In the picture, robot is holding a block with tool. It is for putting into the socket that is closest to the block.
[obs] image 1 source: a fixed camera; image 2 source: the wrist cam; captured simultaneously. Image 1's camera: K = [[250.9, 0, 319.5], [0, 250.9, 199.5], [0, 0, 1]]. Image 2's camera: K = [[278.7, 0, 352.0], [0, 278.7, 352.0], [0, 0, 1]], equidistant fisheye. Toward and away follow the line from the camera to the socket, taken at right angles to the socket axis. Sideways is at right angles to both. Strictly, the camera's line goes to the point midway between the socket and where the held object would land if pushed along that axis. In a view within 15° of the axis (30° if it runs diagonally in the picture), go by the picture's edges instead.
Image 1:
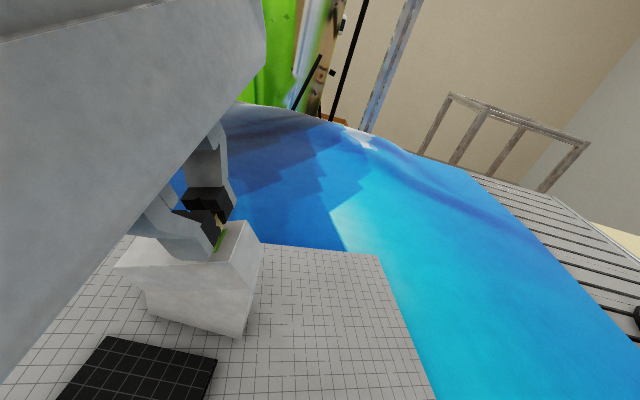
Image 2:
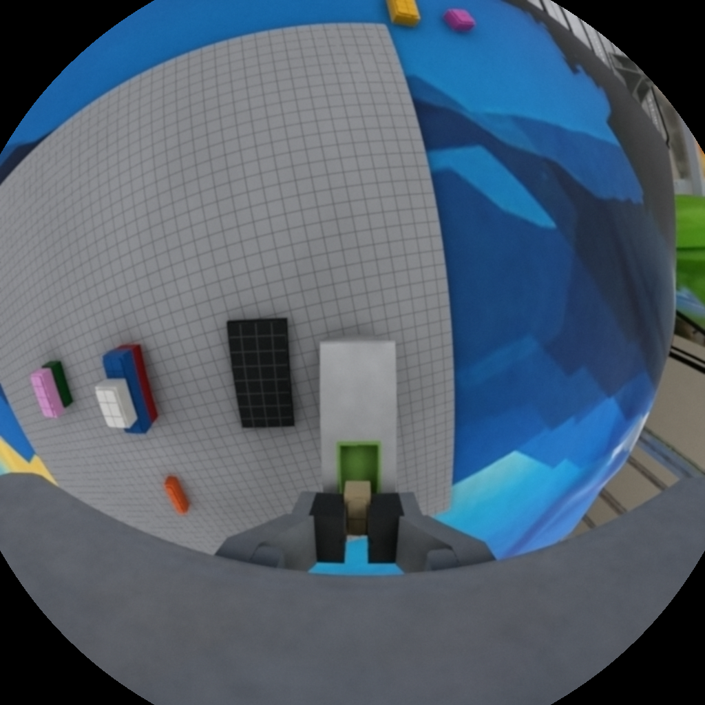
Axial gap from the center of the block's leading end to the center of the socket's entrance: 7 mm
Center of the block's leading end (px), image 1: (206, 232)
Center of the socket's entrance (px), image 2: (359, 474)

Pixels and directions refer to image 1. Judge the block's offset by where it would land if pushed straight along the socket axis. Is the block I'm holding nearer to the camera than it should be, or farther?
It's nearer than it should be.

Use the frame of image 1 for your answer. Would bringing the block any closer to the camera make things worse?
Yes
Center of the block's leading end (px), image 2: (357, 501)
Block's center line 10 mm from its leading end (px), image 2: (357, 516)
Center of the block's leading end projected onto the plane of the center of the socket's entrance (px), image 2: (357, 494)
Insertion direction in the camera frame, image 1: [0.21, 0.73, 0.65]
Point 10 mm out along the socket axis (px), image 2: (359, 483)
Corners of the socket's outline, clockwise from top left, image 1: (189, 232), (224, 229), (214, 251), (177, 253)
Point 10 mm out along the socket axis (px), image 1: (191, 229)
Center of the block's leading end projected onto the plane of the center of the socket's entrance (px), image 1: (214, 241)

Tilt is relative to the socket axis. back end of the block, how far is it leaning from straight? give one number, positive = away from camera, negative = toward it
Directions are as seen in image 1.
-4°
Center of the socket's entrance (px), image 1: (201, 241)
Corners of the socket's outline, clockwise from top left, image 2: (339, 445), (378, 444), (378, 501), (340, 501)
